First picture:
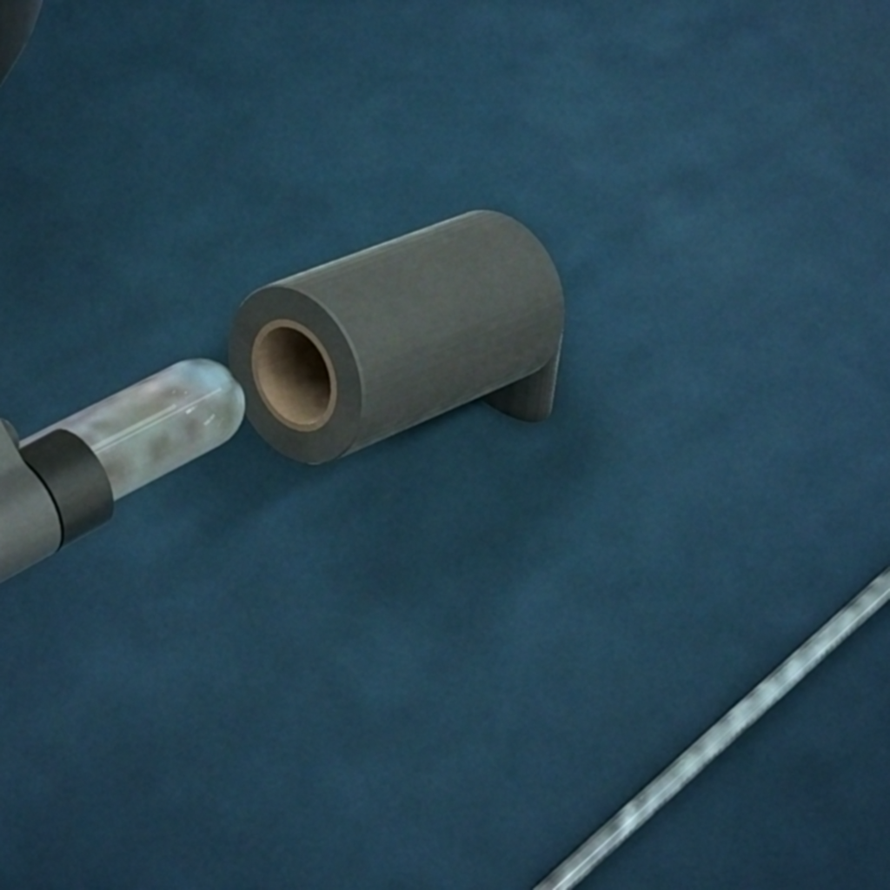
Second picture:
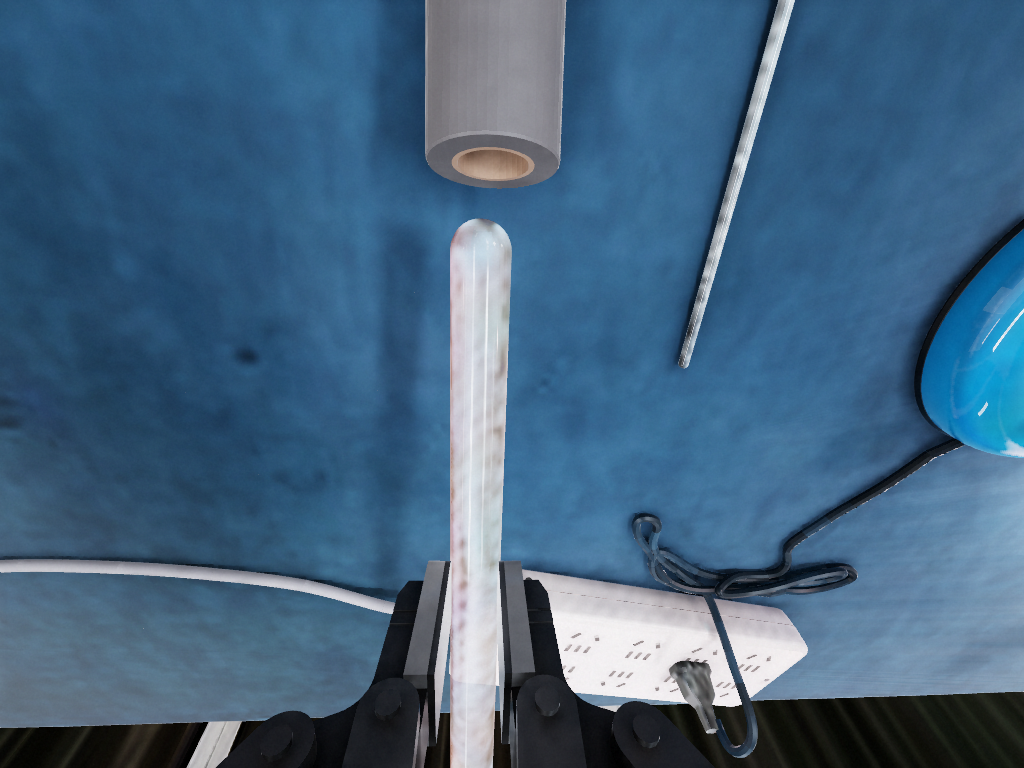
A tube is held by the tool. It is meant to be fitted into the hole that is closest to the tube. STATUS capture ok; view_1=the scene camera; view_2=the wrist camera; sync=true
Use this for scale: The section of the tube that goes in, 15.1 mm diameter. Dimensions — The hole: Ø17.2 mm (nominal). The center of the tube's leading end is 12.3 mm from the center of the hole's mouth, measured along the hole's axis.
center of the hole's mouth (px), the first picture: [293, 375]
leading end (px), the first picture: [232, 386]
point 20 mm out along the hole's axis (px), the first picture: [209, 409]
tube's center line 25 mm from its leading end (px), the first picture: [117, 445]
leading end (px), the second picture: [481, 218]
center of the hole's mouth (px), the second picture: [493, 165]
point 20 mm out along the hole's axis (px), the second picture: [491, 251]
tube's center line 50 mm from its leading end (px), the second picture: [478, 413]
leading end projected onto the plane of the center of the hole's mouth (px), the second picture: [482, 165]
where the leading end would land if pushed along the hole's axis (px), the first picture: [283, 366]
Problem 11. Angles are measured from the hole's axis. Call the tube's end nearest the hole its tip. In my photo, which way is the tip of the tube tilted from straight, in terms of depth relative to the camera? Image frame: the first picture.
Toward the camera
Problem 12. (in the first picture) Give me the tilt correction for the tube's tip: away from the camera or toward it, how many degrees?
Away from the camera, 7.2°
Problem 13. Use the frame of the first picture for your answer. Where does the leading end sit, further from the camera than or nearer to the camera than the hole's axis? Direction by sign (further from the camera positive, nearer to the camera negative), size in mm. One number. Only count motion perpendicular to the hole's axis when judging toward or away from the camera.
2
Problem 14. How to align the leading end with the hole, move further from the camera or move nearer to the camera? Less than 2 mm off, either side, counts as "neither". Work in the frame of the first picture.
neither
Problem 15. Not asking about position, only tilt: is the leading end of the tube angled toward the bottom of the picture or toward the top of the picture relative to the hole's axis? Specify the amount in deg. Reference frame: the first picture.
up, 4.6 degrees
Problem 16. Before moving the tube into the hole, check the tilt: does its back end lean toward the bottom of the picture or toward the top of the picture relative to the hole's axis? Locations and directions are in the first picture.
down
